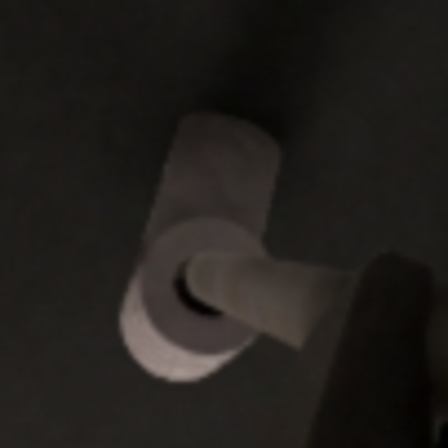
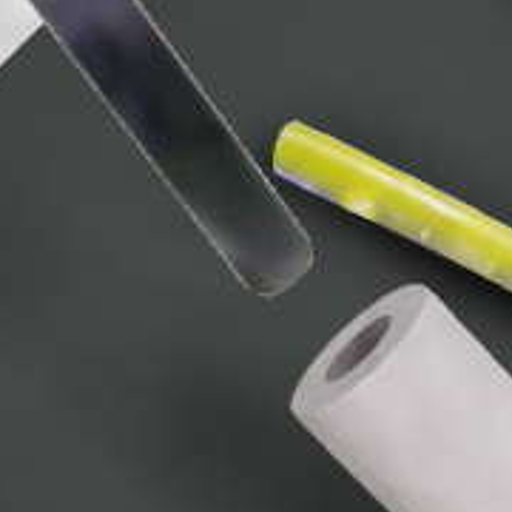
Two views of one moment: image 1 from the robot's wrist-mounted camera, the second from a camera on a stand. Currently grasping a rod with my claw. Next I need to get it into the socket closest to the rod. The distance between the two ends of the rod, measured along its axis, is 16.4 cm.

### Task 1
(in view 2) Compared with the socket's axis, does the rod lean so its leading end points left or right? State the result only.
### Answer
Left

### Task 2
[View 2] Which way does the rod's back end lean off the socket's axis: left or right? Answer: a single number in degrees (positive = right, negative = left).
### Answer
7

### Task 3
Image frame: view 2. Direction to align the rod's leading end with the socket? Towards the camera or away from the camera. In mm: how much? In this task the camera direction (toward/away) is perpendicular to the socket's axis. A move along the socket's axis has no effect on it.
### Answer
Away, 0.7 mm

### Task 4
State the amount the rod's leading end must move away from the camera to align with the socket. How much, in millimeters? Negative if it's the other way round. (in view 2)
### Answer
0.7

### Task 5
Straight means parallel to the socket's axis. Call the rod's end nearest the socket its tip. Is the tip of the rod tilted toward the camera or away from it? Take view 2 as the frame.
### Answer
away

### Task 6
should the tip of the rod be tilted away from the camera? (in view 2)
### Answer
no
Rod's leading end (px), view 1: (213, 277)
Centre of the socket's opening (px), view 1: (208, 285)
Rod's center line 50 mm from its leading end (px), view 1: (276, 296)
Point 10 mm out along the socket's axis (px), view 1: (217, 274)
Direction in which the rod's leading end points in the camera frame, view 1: [-0.11, 0.09, 0.99]
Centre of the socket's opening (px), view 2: (357, 348)
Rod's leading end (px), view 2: (288, 276)
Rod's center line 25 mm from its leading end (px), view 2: (132, 68)
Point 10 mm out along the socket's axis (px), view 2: (289, 277)
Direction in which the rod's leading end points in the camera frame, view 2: [0.56, 0.71, 0.43]
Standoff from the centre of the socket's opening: 10.3 mm
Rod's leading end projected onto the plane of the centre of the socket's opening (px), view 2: (358, 350)
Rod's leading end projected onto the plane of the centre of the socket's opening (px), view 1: (204, 289)

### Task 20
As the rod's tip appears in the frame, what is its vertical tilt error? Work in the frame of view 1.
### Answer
Tip tilted up

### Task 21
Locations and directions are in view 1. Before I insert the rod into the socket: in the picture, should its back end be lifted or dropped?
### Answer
Lifted
